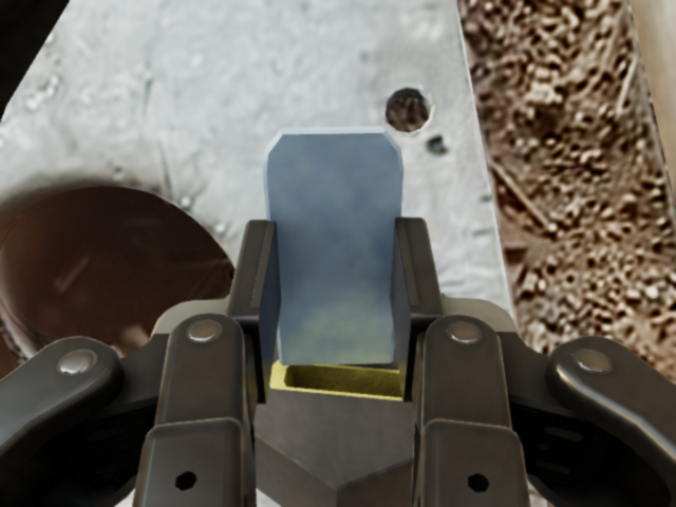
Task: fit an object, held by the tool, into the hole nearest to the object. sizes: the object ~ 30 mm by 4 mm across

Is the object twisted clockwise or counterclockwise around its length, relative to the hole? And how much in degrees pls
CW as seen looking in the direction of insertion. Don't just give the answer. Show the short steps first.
Across its leading end, its midline runs from x=279, y=360 to x=392, y=358
Matched to the hole, that would run from x=280, y=355 to x=392, y=363
So it's rolled about 7° counterclockwise
Final answer: Counterclockwise, 7°
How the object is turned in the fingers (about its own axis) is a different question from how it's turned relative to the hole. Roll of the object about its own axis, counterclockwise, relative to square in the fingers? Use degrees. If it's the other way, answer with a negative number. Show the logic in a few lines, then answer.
Across its leading end, its midline runs from x=279, y=360 to x=392, y=358
Square in the fingers, that would run from x=279, y=359 to x=392, y=358
So it's rolled about 1° counterclockwise
Final answer: 1
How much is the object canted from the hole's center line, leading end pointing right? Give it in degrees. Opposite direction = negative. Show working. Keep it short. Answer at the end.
Leading end at x=336, y=359
50 mm back along its center line: x=333, y=188
If it were straight, that would be at x=339, y=192
The difference has a component of 6.4 px left
At about 4.61 px/mm, that's 6.4 / 4.61 = 1.4 mm
Its rear end leans asin(1.4 / 50) = 2° that way, so its leading end points right
Final answer: 2
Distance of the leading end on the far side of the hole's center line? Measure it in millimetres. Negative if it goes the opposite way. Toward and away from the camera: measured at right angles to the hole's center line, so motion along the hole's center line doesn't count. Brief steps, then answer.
Leading end at x=336, y=359, hole at x=349, y=380
Gap along the axis ≈ 3.4 mm
Pushed straight in, it lands at x=335, y=368
Its miss has a component of 11.8 px away from the camera
Scale that way ≈ 2.8 px/mm
Offset = 11.8 / 2.8 = 4.2 mm
Final answer: 4.2
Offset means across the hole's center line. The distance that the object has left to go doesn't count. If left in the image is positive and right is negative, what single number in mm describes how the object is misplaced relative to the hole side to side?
+3.8 mm
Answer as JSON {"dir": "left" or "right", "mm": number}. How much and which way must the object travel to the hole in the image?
{"dir": "right", "mm": 3.8}
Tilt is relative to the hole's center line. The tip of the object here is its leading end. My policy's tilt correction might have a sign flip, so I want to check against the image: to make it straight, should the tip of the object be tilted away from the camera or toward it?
The tip should be tilted away from the camera.
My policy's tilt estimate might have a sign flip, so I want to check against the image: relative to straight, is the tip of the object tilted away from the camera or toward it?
The tip is tilted toward the camera.
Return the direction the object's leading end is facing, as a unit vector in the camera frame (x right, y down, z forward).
[0.01, 0.85, 0.53]
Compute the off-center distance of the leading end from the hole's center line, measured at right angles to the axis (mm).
5.7 mm
